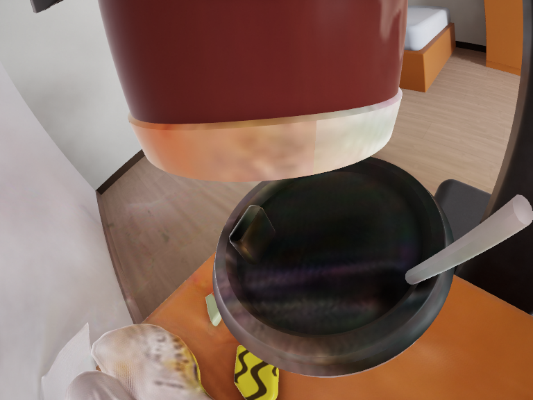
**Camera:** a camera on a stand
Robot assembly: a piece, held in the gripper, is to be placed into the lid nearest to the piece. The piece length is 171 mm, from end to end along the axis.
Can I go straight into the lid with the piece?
No. Swing the piece's upper end 16.1° left and 5.4° closer to the camera, pivoting on its lower end. Move the piece 4.3 mm right and 10.4 mm closer to the camera. Then guide it straight in.
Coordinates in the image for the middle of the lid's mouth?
(322, 229)
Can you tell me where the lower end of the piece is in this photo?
(266, 117)
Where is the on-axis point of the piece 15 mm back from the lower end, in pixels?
(260, 61)
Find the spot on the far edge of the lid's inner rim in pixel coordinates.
(299, 167)
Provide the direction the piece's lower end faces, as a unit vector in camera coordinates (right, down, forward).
[0.08, 0.79, 0.61]
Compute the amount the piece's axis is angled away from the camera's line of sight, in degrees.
71.4
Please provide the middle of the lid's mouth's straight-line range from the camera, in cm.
8.4 cm
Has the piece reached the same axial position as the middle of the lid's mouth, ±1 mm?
no
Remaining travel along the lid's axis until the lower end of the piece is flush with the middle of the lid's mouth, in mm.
38.9 mm
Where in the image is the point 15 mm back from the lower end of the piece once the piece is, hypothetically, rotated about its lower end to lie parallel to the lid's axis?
(244, 66)
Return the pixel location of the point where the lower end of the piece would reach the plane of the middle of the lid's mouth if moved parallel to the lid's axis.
(303, 211)
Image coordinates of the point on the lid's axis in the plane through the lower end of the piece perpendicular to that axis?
(289, 128)
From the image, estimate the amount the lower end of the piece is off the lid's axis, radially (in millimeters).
11.3
